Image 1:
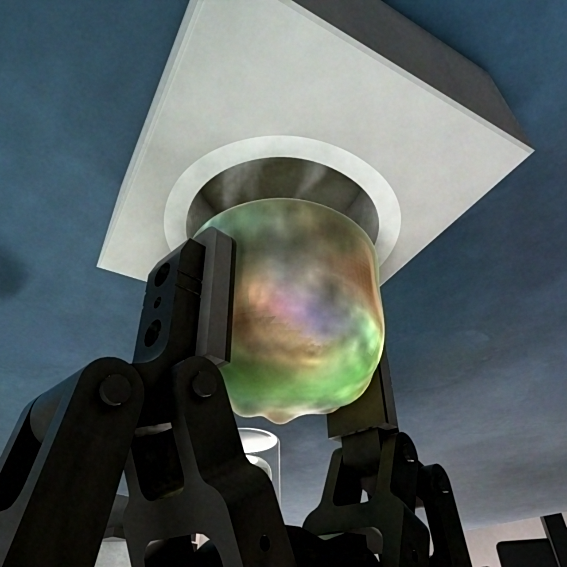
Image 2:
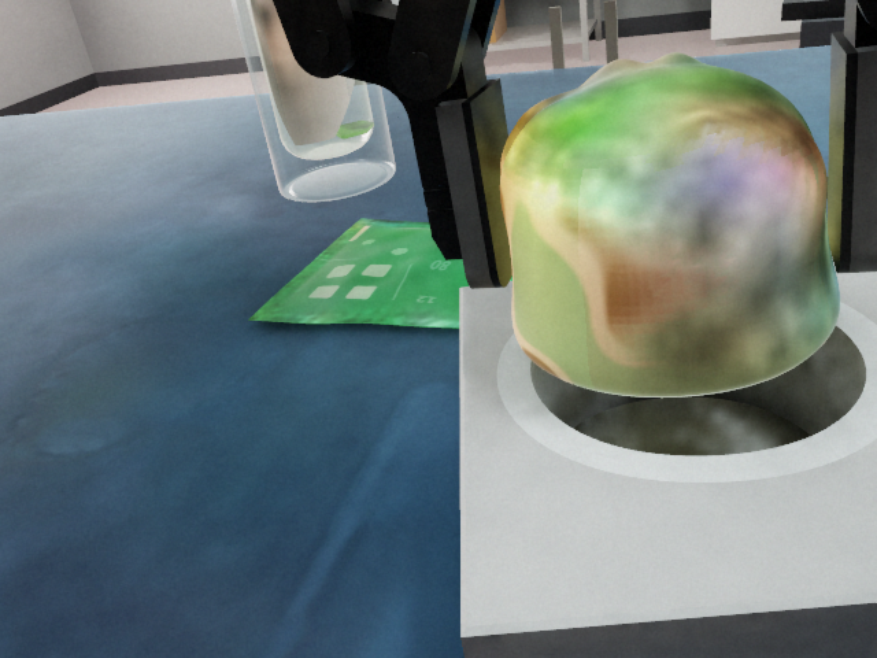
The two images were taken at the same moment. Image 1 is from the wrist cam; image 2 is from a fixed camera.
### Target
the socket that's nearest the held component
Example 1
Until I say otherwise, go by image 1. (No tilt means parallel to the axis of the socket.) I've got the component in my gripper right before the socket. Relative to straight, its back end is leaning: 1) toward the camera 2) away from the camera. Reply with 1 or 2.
2

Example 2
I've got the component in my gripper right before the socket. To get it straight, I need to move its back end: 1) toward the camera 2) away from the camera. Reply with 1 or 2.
1

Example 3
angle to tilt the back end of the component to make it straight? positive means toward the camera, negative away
+4°

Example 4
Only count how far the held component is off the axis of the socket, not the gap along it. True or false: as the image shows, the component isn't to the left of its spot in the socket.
False

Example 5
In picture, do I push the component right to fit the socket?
Yes

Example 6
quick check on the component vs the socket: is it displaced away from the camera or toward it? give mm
away from the camera, 6.3 mm
